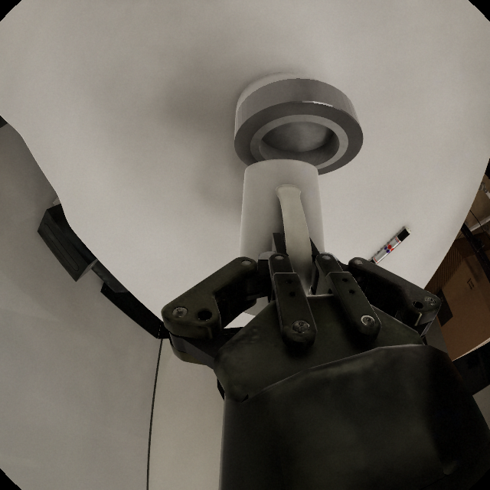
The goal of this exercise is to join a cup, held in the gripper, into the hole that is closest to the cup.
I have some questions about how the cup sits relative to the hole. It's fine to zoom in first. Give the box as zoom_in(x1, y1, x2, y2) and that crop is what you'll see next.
zoom_in(220, 90, 390, 260)
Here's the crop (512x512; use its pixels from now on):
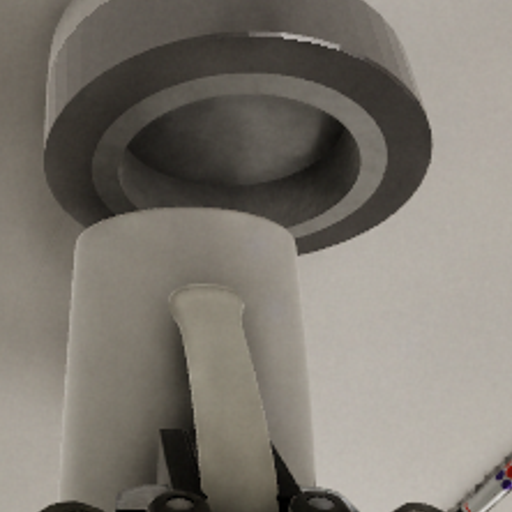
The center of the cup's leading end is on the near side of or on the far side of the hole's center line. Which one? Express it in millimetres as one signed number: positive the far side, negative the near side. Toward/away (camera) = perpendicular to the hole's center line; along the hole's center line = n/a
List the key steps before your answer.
Leading end at (185, 244), hole at (240, 174)
Gap along the axis ≈ 12.1 mm
Pushed straight in, it lands at (183, 213)
Its miss has a component of 35.1 px to the far side
Scale that way ≈ 1.75 px/mm
Offset = 35.1 / 1.75 = 20.1 mm
Answer: 20.1
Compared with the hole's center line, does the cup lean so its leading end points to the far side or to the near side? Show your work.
If it were straight, the cup would be seen about 60° from end-on
It's seen about 72° from end-on
Its back end leans 72 - 60 = 12° to the far side, so its leading end points to the near side
Answer: near side
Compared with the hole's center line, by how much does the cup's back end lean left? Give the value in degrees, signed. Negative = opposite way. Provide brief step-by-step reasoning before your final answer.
Leading end at (185, 244)
50 mm back along its center line: (187, 399)
If it were straight, that would be at (192, 392)
The difference has a component of 6.9 px left
At about 3.3 px/mm, that's 6.9 / 3.3 = 2.1 mm
Its back end leans asin(2.1 / 50) = 2° that way, so its leading end points right
Answer: 2
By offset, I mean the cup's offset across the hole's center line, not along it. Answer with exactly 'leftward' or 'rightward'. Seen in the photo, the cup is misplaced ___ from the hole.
leftward
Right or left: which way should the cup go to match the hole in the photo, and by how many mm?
Right, 19.1 mm
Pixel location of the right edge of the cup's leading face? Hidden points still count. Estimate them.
(294, 243)
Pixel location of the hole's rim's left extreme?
(120, 183)
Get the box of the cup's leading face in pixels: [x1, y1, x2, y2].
[75, 205, 294, 273]
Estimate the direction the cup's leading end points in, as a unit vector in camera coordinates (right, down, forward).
[0.01, -1.00, -0.01]
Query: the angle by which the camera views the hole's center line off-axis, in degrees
55°
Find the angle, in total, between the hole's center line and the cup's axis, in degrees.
12°
